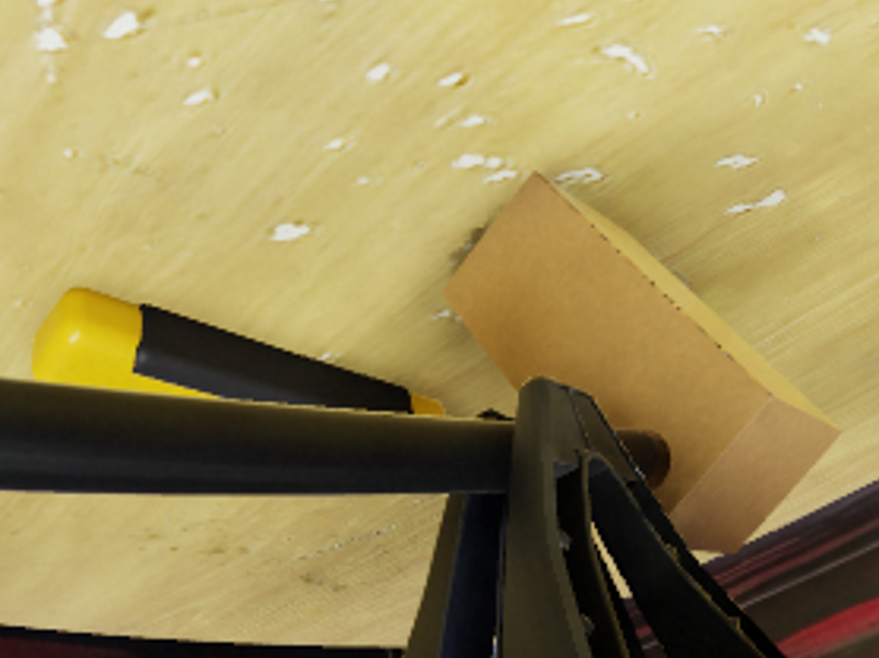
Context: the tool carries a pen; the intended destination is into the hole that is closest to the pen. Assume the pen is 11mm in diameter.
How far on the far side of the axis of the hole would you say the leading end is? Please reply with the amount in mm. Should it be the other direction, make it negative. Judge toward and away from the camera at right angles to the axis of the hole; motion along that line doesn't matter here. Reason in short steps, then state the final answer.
Leading end at x=636, y=457, hole at x=642, y=461
Gap along the axis ≈ 3.6 mm
Pushed straight in, it lands at x=646, y=460
Its miss has a component of 3.3 px nearer to the camera
Scale that way ≈ 4.34 px/mm
Offset = 3.3 / 4.34 = 0.8 mm
Final answer: -0.8
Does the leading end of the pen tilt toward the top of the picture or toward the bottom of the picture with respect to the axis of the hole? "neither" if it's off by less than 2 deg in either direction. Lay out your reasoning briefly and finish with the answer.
Leading end at x=636, y=457
50 mm back along its center line: x=446, y=455
If it were straight, that would be at x=454, y=407
The difference has a component of 48.3 px toward the bottom of the picture
At about 6.96 px/mm, that's 48.3 / 6.96 = 6.9 mm
Its back end leans asin(6.9 / 50) = 8° that way, so its leading end points toward the top of the picture
Final answer: up
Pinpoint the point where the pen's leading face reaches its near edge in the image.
x=660, y=463
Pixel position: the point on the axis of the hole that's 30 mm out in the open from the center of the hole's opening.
x=548, y=437
